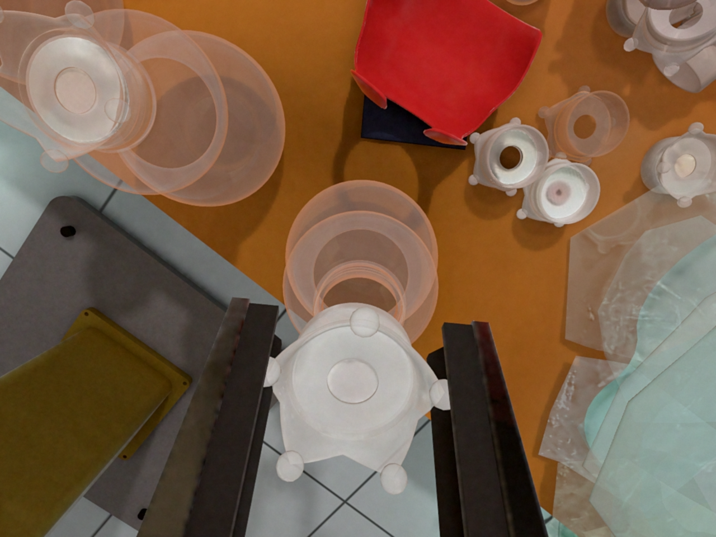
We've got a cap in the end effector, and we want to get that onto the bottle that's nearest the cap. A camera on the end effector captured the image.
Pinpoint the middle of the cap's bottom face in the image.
(353, 358)
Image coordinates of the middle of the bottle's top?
(358, 315)
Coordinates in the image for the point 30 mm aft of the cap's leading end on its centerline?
(351, 412)
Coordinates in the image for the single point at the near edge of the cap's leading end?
(356, 302)
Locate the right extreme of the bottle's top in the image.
(404, 318)
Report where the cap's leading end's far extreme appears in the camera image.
(350, 411)
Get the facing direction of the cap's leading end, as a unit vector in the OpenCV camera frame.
[0.01, -0.23, 0.97]
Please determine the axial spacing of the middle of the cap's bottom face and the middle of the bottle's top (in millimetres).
31.7 mm
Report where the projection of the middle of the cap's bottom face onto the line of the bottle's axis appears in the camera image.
(356, 351)
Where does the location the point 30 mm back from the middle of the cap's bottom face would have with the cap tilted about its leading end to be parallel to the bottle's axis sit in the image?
(350, 414)
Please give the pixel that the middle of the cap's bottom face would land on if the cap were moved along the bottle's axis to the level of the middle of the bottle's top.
(355, 321)
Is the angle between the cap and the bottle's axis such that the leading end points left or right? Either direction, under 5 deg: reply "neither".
neither
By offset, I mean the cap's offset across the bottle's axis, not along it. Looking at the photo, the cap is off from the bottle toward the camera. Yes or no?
No
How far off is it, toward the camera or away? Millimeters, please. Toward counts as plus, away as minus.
-2.7 mm
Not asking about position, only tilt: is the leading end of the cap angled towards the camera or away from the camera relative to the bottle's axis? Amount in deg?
Away, 1 deg
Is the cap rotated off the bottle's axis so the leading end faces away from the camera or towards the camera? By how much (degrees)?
Away, 1 deg
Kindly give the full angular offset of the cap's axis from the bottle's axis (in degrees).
1 deg
